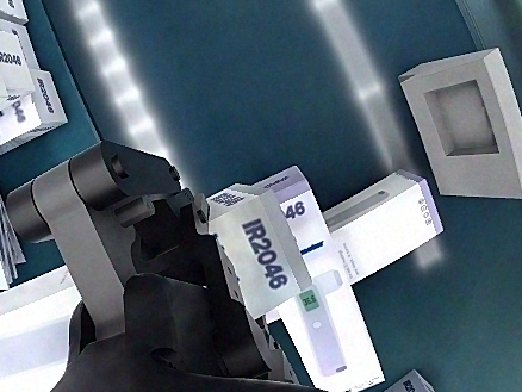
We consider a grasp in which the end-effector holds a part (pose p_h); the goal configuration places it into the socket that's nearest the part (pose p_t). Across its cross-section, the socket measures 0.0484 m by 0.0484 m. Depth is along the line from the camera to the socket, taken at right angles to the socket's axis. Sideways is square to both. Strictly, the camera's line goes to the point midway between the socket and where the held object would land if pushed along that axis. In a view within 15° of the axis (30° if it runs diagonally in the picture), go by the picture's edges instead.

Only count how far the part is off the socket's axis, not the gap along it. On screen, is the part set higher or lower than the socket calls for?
higher
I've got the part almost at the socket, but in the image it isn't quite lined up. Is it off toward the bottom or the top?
top
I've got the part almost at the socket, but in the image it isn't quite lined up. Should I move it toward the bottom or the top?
bottom
